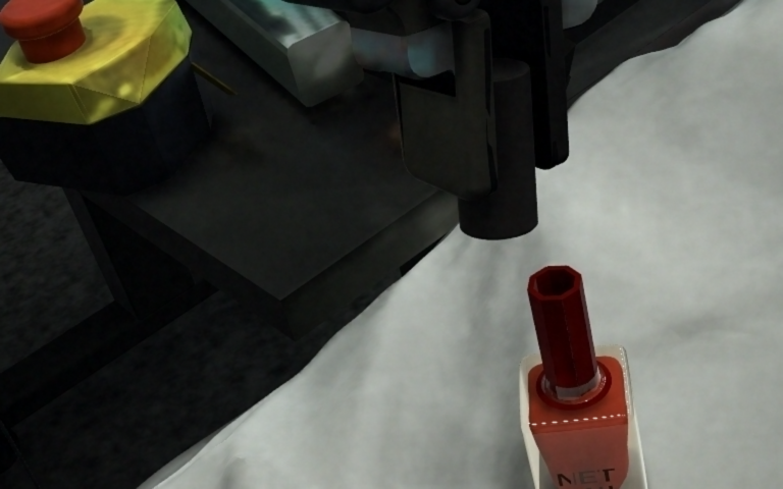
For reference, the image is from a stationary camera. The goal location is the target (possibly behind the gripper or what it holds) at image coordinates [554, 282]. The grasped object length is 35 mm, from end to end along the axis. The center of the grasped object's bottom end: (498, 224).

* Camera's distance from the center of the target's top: 28.7 cm
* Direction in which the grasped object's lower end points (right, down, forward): [0.10, 0.91, 0.40]
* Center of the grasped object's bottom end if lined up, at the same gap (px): (539, 204)
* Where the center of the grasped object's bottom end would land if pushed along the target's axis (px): (515, 302)
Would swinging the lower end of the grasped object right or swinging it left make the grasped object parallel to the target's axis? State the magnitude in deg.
Right, 7 degrees
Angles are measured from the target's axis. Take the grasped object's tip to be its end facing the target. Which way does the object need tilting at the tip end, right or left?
Right
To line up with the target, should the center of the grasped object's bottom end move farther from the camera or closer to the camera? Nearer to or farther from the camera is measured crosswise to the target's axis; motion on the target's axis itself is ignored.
Farther
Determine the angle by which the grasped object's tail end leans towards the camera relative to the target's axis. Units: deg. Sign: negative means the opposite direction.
-13
